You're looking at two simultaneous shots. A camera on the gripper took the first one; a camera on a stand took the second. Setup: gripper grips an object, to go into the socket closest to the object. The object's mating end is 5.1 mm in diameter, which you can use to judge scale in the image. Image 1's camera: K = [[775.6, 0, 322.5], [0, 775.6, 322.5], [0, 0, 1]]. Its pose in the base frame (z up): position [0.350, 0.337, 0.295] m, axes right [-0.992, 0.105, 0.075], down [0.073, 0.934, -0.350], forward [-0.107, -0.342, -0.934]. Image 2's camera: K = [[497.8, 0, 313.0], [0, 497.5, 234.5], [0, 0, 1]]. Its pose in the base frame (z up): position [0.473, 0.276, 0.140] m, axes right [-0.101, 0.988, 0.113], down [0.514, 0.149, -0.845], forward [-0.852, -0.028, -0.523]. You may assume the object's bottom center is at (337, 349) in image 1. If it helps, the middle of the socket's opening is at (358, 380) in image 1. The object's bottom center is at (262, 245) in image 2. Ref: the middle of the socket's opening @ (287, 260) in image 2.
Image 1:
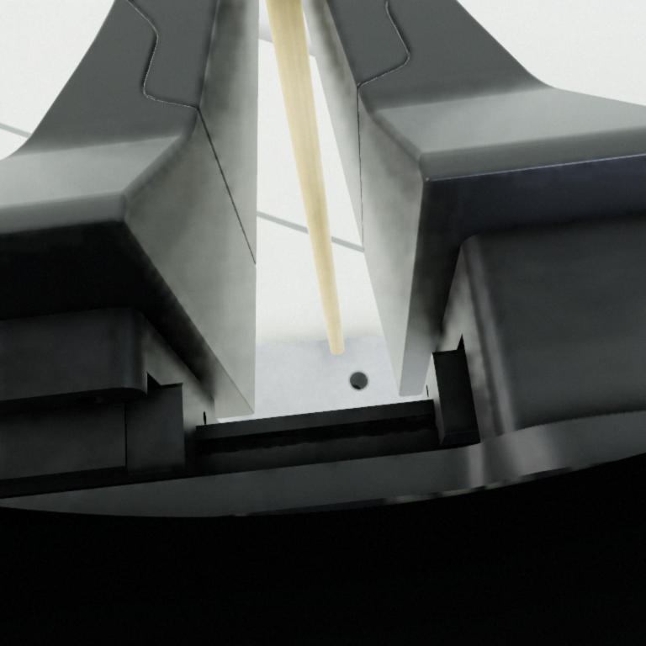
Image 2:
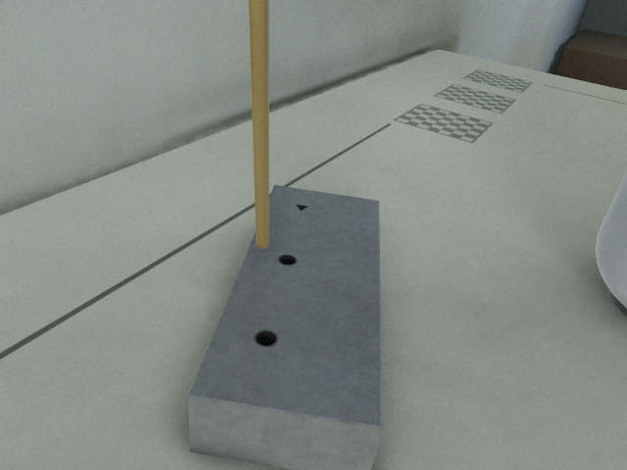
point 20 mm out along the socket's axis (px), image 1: (365, 364)
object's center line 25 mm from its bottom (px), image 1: (333, 322)
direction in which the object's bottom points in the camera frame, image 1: [0.07, 0.38, 0.92]
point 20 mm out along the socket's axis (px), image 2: (291, 217)
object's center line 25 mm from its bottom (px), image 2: (261, 190)
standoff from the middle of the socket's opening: 10 mm
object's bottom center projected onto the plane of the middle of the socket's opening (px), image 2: (261, 267)
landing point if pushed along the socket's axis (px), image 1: (334, 358)

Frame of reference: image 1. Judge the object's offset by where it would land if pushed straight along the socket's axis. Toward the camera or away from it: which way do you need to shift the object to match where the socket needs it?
Toward

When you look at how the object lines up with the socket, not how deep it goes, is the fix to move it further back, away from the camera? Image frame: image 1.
No

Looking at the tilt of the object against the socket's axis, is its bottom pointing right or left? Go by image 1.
right

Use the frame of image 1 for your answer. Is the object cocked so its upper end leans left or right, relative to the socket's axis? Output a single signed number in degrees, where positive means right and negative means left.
-8.4
